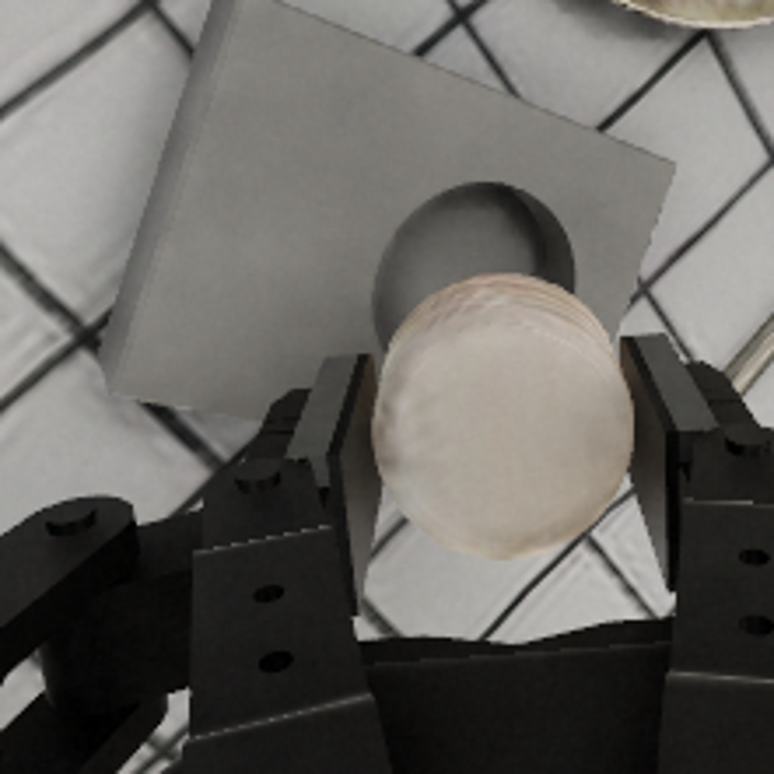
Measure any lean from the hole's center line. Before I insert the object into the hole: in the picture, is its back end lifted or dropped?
Dropped
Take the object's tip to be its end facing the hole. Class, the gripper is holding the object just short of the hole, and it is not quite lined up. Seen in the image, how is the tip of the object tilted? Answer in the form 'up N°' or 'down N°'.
up 3.5°
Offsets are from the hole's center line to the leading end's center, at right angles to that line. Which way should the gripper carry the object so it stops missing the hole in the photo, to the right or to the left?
It should carry it to the right.
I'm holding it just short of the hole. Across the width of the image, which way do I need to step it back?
To the right.
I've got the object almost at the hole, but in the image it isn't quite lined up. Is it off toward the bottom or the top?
bottom
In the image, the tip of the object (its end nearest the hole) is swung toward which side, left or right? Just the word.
right
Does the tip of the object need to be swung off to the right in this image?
No.
